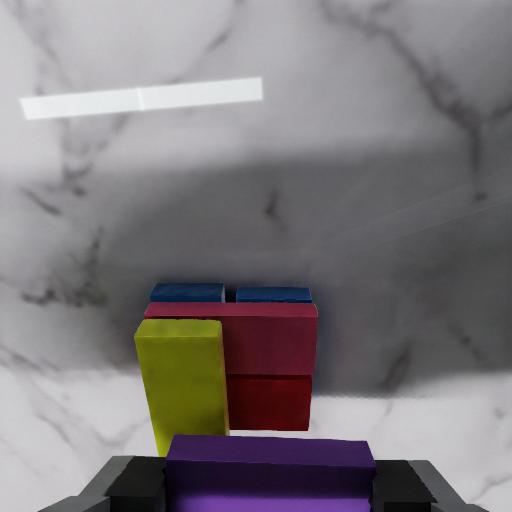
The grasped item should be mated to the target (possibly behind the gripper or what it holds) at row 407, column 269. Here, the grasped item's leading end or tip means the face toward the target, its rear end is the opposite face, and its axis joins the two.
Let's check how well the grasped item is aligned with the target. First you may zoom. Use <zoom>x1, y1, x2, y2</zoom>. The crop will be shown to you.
<zoom>100, 232, 380, 512</zoom>
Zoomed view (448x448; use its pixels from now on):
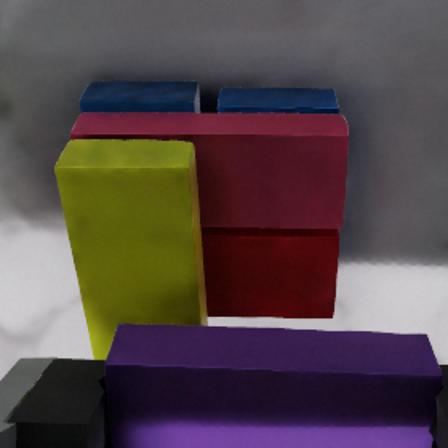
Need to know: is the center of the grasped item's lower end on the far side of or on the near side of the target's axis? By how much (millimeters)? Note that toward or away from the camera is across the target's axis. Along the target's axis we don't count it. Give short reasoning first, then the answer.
Leading end at [270, 380], target at [271, 280]
Gap along the axis ≈ 17.9 mm
Pushed straight on, it lands at [269, 278]
Its miss has a component of 1.4 px to the near side
Scale that way ≈ 4.19 px/mm
Offset = 1.4 / 4.19 = 0.3 mm
=> 0.3 mm to the near side
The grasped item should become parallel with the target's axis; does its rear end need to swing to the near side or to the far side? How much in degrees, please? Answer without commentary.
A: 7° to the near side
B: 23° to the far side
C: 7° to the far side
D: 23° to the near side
C
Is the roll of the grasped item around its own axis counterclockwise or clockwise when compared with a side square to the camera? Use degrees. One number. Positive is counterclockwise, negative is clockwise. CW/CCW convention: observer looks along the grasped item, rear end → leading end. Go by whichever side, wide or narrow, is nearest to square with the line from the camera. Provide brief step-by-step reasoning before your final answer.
Across its leading end, its midline runs from [120, 375] to [421, 385]
Square to the camera, that would run from [120, 377] to [421, 383]
So it's rolled about 1° clockwise
=> -1
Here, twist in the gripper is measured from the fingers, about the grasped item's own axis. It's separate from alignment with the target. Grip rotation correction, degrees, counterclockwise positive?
+2°
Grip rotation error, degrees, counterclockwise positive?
-2°
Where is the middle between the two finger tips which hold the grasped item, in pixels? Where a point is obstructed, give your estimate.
[269, 406]
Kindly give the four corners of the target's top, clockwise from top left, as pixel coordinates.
[200, 236], [341, 238], [335, 321], [206, 318]
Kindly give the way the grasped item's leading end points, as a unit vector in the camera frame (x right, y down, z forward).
[0.03, -0.30, 0.95]
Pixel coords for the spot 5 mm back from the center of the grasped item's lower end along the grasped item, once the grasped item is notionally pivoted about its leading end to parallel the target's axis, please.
[270, 416]
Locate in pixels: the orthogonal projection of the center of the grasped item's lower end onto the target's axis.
[271, 381]
